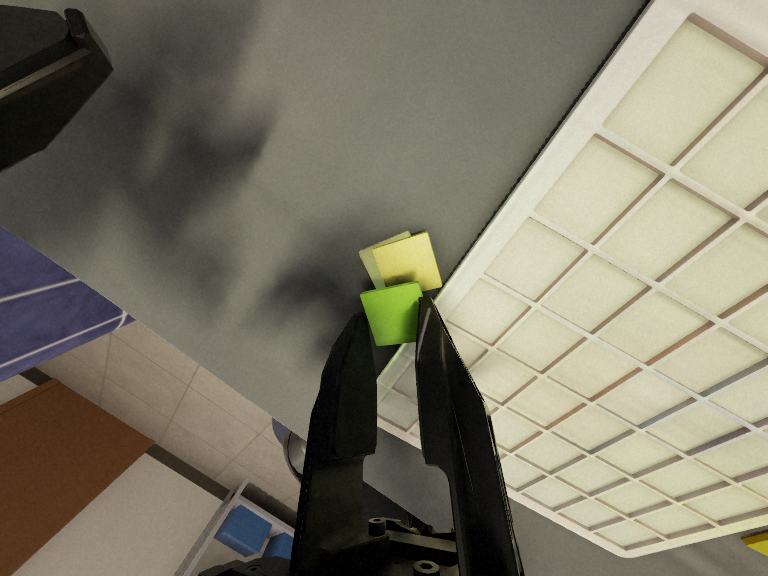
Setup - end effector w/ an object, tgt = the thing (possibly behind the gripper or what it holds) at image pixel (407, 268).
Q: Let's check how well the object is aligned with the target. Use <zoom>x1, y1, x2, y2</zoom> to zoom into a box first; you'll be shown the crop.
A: <zoom>330, 190, 520, 380</zoom>
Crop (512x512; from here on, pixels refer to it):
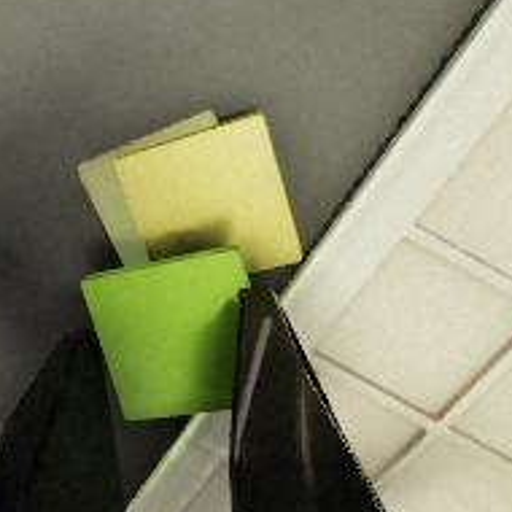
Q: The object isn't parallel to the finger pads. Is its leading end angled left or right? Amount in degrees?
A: Unclear from this view: somewhere between 20 degrees left and 14 degrees right. I'd look again from closer, or from another side.
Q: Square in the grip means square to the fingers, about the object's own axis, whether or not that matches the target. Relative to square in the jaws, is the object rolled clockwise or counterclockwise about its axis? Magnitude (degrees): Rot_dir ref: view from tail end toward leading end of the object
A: Clockwise, 2 degrees
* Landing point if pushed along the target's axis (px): [191, 298]
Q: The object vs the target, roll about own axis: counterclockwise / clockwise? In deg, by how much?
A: Clockwise, 2 degrees
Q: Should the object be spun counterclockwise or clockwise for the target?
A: Counterclockwise
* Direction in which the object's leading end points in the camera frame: [0.27, -0.31, 0.91]
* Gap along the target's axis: 13.1 mm
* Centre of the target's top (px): [207, 211]
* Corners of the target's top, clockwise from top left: [110, 160], [262, 112], [304, 261], [161, 294]
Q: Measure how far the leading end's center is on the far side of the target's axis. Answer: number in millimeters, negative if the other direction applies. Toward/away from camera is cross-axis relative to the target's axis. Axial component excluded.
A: +17.4
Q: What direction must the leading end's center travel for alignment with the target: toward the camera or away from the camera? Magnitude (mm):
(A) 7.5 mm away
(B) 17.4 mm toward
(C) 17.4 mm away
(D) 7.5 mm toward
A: B
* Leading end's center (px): [181, 334]
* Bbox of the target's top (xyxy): [110, 112, 304, 294]
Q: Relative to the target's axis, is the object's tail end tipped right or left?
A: Left
